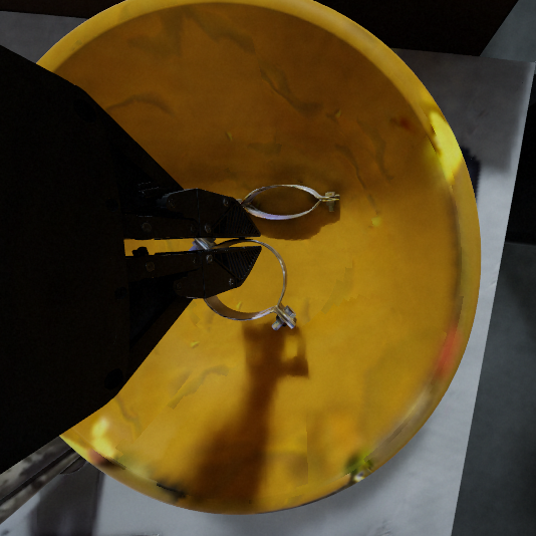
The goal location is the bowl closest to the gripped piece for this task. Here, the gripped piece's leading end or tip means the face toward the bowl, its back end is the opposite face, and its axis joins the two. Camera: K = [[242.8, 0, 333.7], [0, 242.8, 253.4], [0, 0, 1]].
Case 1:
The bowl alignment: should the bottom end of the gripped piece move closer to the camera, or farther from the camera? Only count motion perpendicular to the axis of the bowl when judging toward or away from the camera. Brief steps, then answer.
Leading end at (249, 277), bowl at (227, 260)
Gap along the axis ≈ 5.3 mm
Pushed straight in, it lands at (252, 276)
Its miss has a component of 19.6 px closer to the camera
Scale that way ≈ 1.14 px/mm
Offset = 19.6 / 1.14 = 17.2 mm
=> farther
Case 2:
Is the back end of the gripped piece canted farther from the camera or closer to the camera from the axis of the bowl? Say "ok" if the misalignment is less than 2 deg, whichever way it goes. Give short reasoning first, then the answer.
Leading end at (249, 277)
10 mm back along its center line: (246, 278)
If it were straight, that would be at (244, 279)
The difference has a component of 2.2 px closer to the camera
At about 1.24 px/mm, that's 2.2 / 1.24 = 1.8 mm
Its back end leans asin(1.8 / 10) = 10° that way, so its leading end points farther from the camera
=> closer
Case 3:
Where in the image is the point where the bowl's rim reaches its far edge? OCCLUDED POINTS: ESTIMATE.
(53, 303)
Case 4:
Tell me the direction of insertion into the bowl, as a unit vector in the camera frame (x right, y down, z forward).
[0.06, -0.05, 1.00]
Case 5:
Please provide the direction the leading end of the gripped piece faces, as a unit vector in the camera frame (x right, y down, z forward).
[-0.10, 0.01, 0.99]
